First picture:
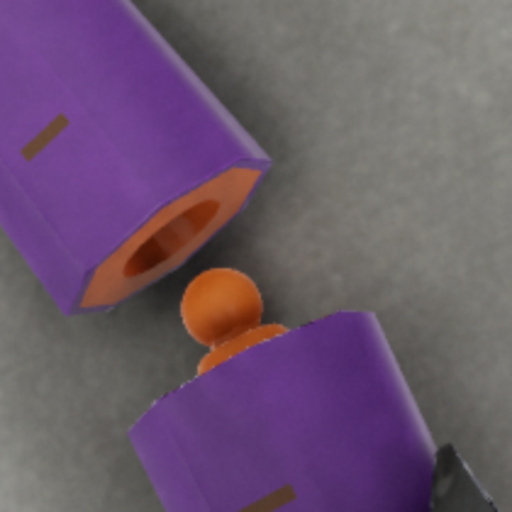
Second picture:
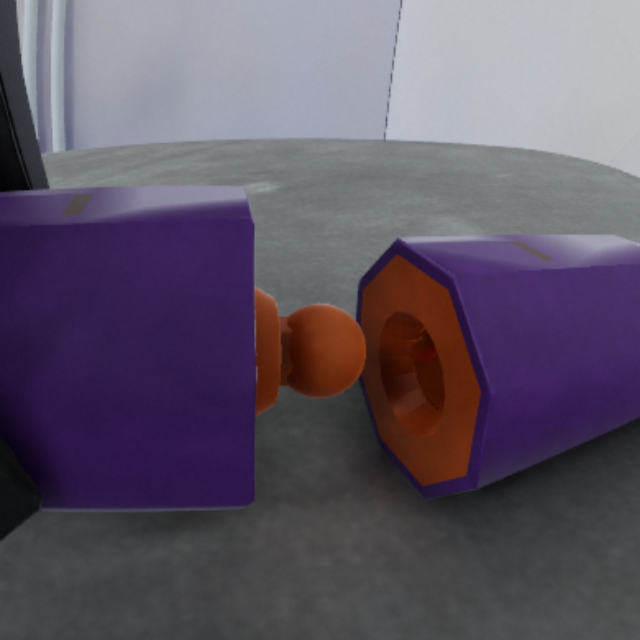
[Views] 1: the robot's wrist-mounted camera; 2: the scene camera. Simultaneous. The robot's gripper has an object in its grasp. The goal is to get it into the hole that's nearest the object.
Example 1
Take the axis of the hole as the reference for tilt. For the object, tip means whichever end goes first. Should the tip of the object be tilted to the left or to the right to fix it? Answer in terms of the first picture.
The tip should be tilted to the left.
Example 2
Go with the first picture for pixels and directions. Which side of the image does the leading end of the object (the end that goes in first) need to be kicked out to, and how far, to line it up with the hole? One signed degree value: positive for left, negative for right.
12.6°
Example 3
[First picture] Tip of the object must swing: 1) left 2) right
1
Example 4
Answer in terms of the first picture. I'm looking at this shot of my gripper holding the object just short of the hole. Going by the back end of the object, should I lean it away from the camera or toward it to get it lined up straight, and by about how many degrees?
Away from the camera, 1.8°
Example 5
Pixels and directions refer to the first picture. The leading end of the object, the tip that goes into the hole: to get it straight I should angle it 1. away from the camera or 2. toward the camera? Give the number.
2
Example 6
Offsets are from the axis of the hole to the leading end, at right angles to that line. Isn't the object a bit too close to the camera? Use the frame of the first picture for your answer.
Yes
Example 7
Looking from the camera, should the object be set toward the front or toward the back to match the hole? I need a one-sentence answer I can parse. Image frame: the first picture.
It should be set toward the back.
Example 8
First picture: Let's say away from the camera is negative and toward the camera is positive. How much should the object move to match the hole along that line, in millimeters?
-7.3 mm
